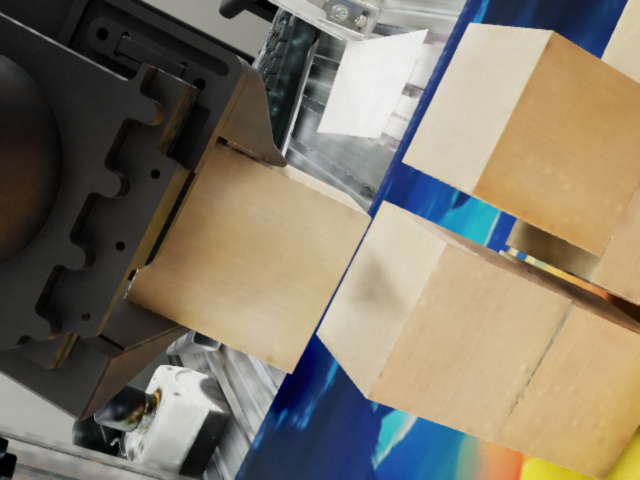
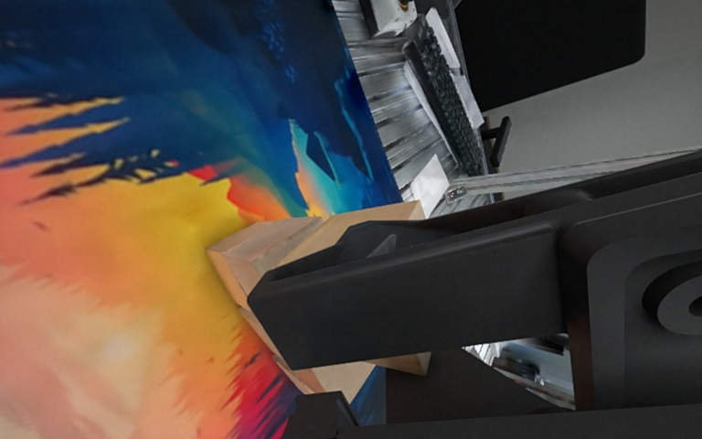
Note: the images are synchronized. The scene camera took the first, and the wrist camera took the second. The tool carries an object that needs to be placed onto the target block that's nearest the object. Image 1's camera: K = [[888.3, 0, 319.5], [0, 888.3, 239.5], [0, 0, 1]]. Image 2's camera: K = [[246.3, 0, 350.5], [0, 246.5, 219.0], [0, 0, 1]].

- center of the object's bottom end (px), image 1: (322, 278)
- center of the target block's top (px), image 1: (374, 292)
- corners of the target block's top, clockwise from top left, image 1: (383, 198), (447, 242), (365, 400), (314, 334)
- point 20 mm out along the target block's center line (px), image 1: (329, 274)
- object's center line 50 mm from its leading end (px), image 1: (194, 216)
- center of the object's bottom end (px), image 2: (326, 278)
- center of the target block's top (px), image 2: (309, 274)
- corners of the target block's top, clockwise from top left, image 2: (249, 262), (321, 215), (352, 283), (296, 339)
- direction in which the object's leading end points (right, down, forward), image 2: [-0.82, 0.13, 0.56]
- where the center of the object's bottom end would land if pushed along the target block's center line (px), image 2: (306, 273)
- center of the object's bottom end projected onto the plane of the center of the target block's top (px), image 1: (373, 298)
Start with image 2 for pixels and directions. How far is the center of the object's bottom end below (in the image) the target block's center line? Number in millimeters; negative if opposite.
0
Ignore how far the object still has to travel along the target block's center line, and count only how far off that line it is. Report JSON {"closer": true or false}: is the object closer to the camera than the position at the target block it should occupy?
{"closer": true}
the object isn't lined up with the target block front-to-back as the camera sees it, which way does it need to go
back, away from the camera
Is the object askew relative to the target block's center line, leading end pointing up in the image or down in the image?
down
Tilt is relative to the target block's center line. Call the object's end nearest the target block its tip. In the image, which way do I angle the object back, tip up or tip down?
Tip up
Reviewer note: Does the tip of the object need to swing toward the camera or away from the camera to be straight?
The tip needs to swing 10° away from the camera.
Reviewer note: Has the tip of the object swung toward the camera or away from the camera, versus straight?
The tip has swung 10° toward the camera.
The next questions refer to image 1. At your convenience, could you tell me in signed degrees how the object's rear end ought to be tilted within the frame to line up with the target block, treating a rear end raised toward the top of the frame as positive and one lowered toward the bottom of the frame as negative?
-3°
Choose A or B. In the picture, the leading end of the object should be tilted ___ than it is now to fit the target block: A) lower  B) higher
B
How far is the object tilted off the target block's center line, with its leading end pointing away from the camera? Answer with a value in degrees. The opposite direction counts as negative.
-14
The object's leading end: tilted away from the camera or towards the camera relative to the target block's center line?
towards
